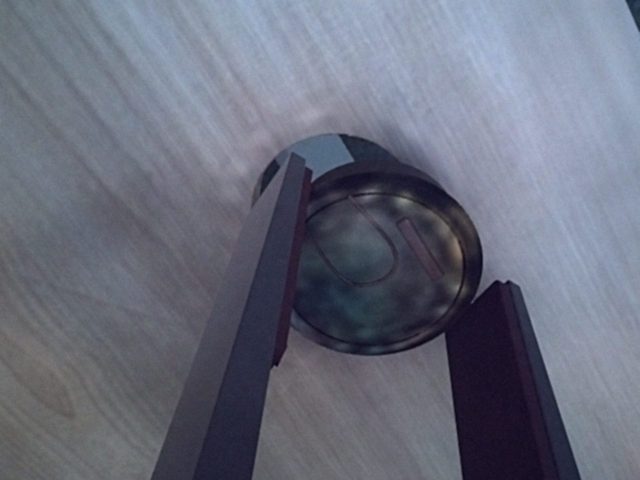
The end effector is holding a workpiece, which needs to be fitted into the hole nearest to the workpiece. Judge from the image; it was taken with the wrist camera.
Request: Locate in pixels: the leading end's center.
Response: (372, 239)

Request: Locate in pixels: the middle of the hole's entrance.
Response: (335, 217)

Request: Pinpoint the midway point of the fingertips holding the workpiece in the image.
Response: (385, 256)

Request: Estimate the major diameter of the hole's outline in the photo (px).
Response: 168 px

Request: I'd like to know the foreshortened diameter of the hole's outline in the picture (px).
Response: 155 px

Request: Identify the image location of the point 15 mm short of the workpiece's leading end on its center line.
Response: (376, 272)

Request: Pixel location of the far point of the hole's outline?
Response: (331, 293)

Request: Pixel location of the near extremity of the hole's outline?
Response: (339, 134)

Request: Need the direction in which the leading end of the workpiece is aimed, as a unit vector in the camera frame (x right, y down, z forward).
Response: [0.01, -0.51, 0.86]

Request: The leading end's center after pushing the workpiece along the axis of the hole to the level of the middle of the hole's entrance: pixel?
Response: (372, 216)

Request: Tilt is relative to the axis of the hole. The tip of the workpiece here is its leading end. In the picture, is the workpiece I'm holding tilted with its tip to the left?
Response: Yes

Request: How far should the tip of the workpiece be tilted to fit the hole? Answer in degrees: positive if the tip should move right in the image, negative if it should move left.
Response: +3°

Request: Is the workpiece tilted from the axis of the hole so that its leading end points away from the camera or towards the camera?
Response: Towards

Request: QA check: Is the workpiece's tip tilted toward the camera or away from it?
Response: The tip is tilted 7° toward the camera.

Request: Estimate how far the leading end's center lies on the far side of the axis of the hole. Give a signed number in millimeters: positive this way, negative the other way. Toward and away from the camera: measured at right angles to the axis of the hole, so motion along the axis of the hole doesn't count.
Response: -1

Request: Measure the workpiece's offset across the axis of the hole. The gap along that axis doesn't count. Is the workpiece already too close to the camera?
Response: Yes
